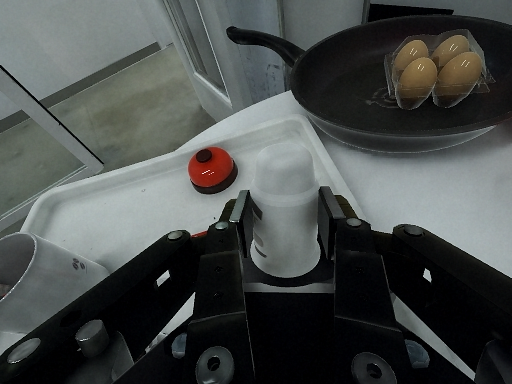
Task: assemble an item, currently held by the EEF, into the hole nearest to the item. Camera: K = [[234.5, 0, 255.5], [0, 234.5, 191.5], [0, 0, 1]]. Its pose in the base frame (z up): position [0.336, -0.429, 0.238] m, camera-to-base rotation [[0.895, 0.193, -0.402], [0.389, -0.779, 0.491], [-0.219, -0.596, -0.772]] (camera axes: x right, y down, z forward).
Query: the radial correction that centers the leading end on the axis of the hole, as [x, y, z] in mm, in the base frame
[13.6, 12.8, -5.3]
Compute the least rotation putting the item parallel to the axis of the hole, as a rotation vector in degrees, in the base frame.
[1, 1, -1]
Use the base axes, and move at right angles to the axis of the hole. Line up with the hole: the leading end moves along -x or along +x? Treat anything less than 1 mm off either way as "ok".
+x
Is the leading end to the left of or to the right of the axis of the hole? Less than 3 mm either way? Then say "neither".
left
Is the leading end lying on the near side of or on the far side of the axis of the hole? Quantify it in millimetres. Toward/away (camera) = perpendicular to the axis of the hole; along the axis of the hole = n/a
near side, 10 mm
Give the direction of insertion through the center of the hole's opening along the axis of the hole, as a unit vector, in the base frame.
[0.00, -0.38, -0.92]
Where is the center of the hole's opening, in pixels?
(309, 254)
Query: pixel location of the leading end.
(284, 249)
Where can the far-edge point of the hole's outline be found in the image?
(309, 232)
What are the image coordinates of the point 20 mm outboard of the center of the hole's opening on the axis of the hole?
(311, 233)
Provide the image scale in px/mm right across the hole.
1.4
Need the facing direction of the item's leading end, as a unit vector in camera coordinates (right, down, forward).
[0.07, 0.86, 0.51]
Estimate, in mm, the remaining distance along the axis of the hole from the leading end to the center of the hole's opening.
12 mm
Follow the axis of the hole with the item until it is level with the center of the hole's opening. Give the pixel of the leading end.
(284, 262)
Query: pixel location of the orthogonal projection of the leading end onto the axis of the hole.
(310, 241)
